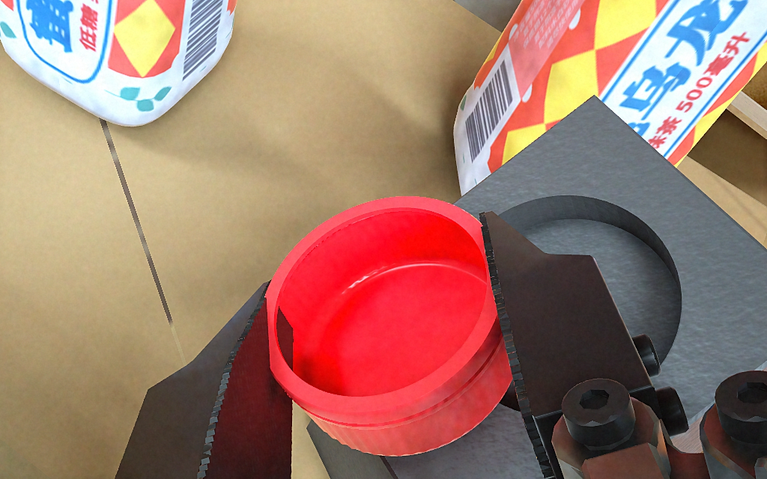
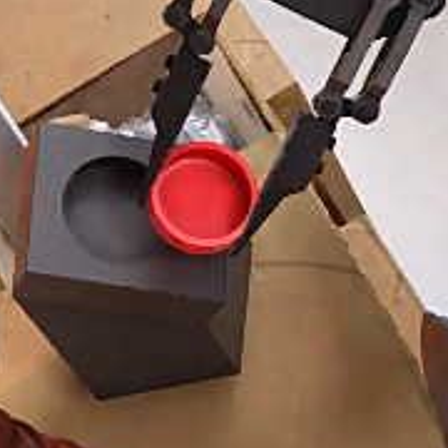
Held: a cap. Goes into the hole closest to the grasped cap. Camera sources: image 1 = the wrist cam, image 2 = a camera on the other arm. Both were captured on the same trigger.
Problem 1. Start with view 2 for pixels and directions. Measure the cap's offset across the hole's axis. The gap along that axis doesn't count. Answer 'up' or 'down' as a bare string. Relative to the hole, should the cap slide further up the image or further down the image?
up
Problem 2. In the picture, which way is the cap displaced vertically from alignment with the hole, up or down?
Down
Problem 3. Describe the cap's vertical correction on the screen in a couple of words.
Move it up
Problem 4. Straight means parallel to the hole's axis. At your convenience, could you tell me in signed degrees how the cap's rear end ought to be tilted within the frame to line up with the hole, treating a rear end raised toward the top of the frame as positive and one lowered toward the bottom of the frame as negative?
+9°
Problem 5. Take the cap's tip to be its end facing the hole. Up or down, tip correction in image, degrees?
Down 9°
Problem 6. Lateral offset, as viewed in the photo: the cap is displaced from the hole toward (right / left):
Right
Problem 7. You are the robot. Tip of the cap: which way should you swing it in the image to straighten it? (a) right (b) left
b
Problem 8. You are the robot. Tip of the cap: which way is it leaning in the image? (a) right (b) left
a
